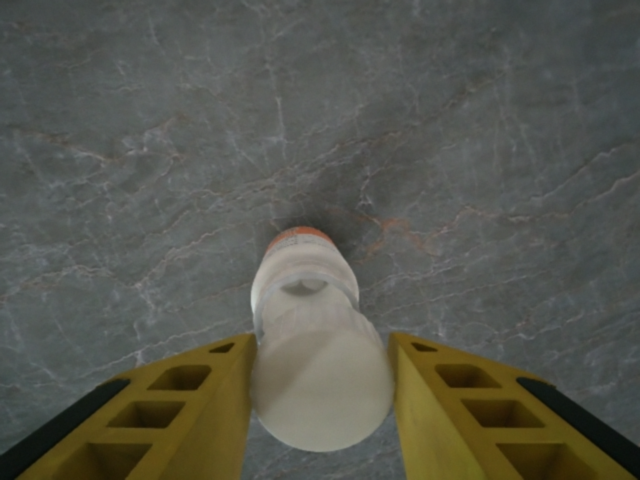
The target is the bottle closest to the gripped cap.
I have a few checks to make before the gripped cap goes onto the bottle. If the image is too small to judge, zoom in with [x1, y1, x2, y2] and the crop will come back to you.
[160, 180, 460, 480]
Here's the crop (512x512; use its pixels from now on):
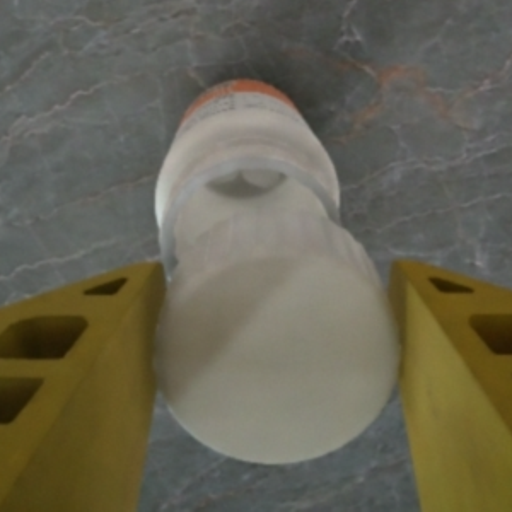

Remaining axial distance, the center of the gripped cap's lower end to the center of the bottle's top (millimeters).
3 mm

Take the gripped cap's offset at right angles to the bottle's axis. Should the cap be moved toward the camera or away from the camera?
toward the camera

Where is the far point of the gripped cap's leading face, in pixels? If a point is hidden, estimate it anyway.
[285, 400]

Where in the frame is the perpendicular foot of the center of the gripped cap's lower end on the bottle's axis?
[253, 252]

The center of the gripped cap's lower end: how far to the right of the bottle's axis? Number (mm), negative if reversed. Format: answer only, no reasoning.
+3

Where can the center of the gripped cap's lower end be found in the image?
[275, 307]

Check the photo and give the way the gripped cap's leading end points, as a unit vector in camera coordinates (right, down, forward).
[-0.02, -0.19, 0.98]

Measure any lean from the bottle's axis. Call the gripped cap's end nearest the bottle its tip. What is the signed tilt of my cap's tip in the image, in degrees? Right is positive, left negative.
3°

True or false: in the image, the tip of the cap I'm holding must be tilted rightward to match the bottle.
False

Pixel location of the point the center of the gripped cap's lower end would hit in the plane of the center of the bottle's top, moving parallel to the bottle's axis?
[273, 299]

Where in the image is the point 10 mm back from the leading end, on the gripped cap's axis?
[276, 342]

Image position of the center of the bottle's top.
[253, 245]
